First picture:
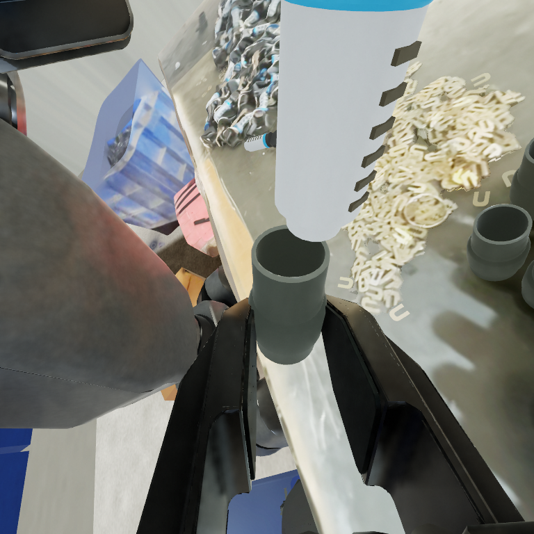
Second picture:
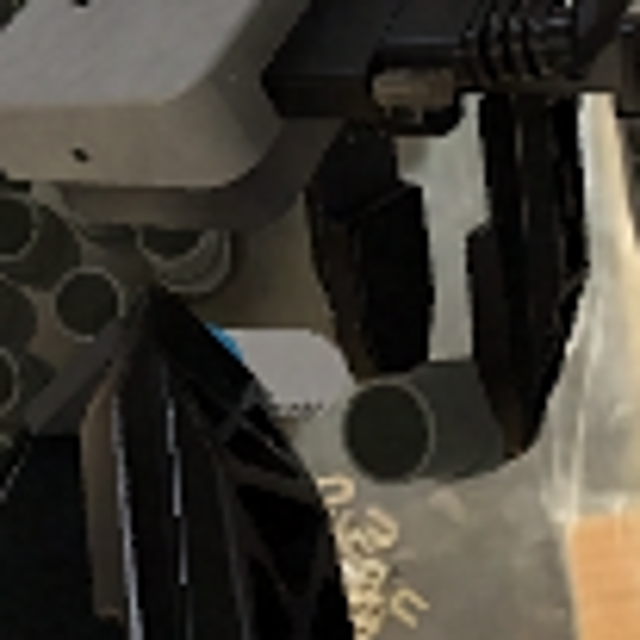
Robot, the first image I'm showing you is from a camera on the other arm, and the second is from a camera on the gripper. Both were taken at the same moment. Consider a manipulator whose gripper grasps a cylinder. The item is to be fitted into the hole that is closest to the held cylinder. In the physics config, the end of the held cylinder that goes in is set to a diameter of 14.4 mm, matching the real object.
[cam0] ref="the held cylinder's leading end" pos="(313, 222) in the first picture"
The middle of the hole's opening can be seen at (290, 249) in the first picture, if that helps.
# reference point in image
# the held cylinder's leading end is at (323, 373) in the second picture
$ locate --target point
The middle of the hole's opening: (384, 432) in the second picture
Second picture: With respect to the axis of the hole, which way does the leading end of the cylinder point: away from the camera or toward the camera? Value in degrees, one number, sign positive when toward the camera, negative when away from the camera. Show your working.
If it were straight, the cylinder would be seen about 35° from end-on
It's seen about 36° from end-on
Its tail end leans 36 - 35 = 1° away from the camera, so its leading end points toward the camera
Answer: +1
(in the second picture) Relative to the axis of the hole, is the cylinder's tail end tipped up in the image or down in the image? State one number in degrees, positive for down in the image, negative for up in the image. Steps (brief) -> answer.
Leading end at (323, 373)
50 mm back along its center line: (113, 378)
If it were straight, that would be at (121, 396)
The difference has a component of 19.5 px up in the image
At about 7.08 px/mm, that's 19.5 / 7.08 = 2.8 mm
Its tail end leans asin(2.8 / 50) = 3° that way, so its leading end points down in the image
Answer: -3
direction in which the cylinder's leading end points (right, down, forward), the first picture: [-0.01, 0.63, 0.77]
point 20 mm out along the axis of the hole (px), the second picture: (325, 444)
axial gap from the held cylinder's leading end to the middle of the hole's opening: 18.7 mm
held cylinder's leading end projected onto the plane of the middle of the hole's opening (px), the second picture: (379, 367)
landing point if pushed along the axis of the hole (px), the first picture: (305, 285)
